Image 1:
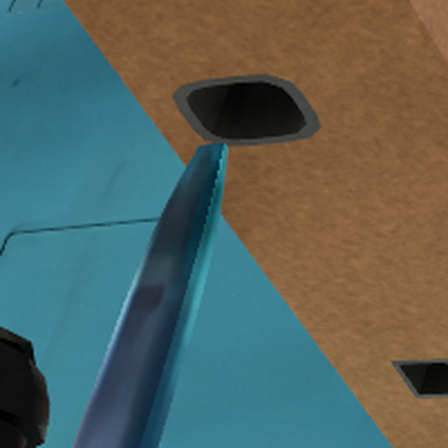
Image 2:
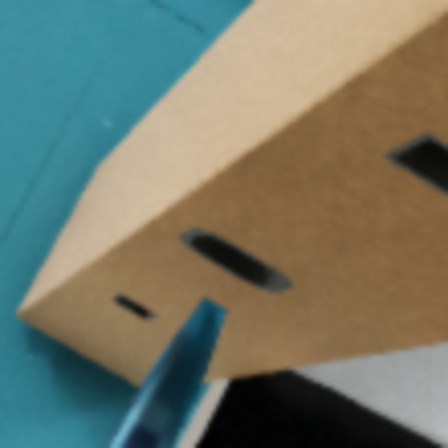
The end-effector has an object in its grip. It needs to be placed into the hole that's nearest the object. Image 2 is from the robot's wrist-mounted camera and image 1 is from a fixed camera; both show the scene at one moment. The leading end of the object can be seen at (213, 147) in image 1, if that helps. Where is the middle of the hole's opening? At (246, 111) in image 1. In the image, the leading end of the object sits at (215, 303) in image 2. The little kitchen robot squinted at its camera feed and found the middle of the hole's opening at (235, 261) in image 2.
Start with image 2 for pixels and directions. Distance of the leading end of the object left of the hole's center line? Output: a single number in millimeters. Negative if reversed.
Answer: -0.3
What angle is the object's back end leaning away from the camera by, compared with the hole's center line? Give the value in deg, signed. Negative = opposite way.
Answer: 1
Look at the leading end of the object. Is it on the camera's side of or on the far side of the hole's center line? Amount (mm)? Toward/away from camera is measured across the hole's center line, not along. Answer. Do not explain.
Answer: camera's side, 2.8 mm
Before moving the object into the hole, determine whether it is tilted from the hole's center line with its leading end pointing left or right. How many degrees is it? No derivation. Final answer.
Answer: 0°
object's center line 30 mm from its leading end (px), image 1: (133, 390)
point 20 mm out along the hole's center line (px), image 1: (194, 260)
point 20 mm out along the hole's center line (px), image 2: (166, 391)
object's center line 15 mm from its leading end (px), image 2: (162, 404)
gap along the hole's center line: 7.3 mm
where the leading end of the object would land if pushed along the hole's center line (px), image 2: (240, 256)
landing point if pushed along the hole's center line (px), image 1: (231, 94)
